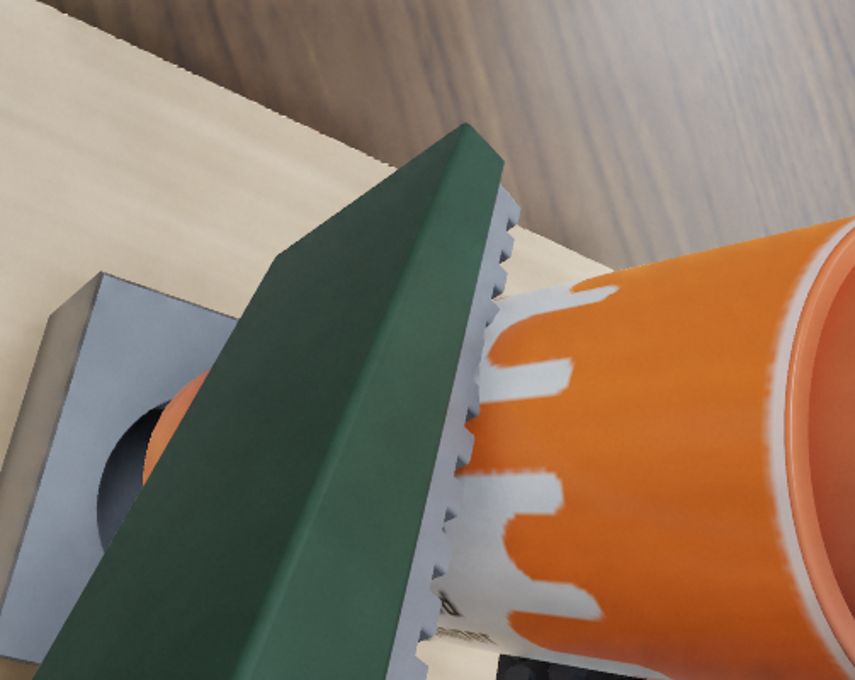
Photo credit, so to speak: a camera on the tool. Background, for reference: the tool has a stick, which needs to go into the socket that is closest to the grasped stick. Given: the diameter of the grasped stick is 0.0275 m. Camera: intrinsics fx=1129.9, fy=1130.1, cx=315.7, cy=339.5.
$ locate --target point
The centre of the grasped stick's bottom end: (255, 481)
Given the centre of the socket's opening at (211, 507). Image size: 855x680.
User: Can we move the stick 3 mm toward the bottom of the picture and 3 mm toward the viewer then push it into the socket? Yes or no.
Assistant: No. That move goes the wrong way. Swing the stick's tail end 8 degrees toward the viewer, pivoting on its leading end. Move the stick 3 mm toward the bottom of the picture and 3 mm away from the viewer. Then slide it straight in.
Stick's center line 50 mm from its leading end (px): (575, 471)
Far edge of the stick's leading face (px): (358, 479)
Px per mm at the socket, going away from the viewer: 7.2
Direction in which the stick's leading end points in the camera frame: [-0.52, 0.12, 0.85]
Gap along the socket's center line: 26 mm
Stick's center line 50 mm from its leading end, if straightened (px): (498, 466)
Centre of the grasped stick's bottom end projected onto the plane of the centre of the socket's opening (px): (187, 485)
